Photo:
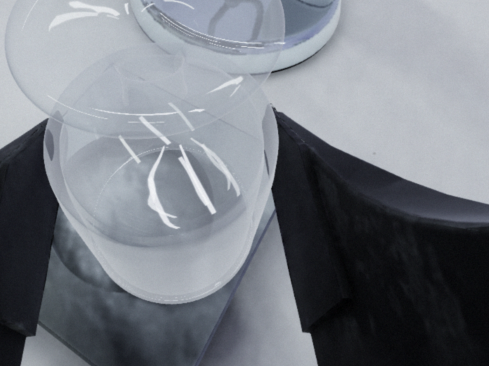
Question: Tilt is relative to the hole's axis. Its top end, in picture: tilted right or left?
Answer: left
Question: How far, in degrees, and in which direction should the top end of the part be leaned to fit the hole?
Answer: 4° to the right
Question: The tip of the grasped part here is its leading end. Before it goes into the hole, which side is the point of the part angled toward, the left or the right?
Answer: It's angled toward the right.
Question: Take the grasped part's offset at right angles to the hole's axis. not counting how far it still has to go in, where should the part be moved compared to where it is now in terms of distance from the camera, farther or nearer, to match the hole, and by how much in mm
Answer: farther, 8.6 mm
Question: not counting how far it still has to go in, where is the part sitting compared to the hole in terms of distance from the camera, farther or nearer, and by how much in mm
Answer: nearer, 8.6 mm
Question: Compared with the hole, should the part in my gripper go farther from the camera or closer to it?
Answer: It should go farther from the camera.
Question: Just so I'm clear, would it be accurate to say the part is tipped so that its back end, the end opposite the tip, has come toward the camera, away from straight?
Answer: No
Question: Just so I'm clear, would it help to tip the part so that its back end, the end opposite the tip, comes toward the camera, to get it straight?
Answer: Yes
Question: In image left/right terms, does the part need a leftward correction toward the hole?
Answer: Yes
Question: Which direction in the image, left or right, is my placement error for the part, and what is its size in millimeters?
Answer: Right, 17.1 mm
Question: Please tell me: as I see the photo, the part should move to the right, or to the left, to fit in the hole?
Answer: To the left
